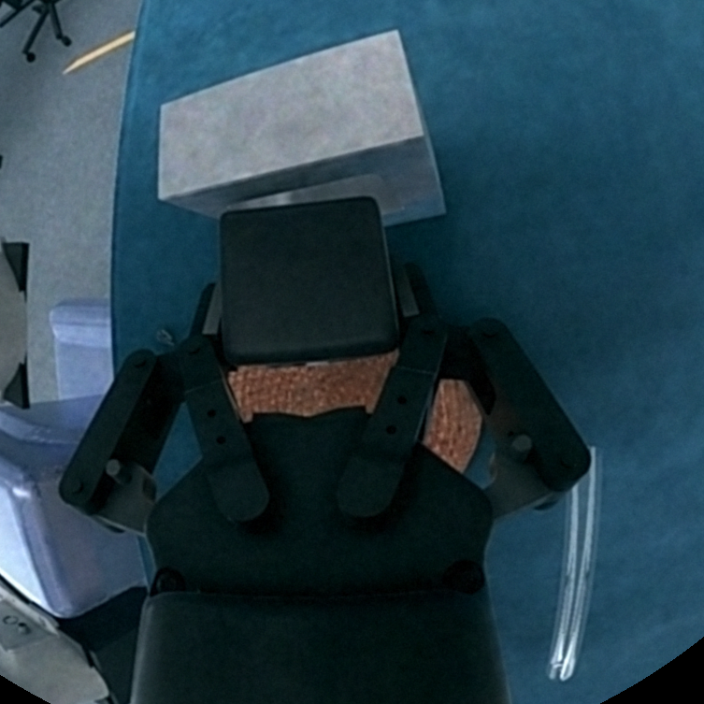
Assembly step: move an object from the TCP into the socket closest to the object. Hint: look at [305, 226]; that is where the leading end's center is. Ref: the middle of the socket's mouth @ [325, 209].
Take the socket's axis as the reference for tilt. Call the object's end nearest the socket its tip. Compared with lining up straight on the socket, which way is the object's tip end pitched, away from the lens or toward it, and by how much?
Away from the lens, 6.7°
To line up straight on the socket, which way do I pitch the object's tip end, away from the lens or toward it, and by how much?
Toward the lens, 6.7°
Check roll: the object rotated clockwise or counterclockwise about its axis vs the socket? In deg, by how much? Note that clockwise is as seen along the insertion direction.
Clockwise, 15.8°
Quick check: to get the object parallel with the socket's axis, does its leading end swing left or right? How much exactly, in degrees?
Left, 0.1°
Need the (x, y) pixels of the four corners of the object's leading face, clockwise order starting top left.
[218, 208], [372, 188], [368, 238], [257, 252]
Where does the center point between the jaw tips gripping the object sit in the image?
[312, 282]
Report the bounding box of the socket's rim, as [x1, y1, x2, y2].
[220, 171, 406, 232]
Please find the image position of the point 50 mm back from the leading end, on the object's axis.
[319, 347]
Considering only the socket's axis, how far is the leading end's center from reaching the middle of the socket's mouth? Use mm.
6.5 mm
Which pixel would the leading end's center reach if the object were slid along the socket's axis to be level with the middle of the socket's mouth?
[303, 211]
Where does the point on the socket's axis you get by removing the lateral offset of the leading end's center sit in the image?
[326, 224]
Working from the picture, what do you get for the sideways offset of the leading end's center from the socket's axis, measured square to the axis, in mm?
9.0 mm
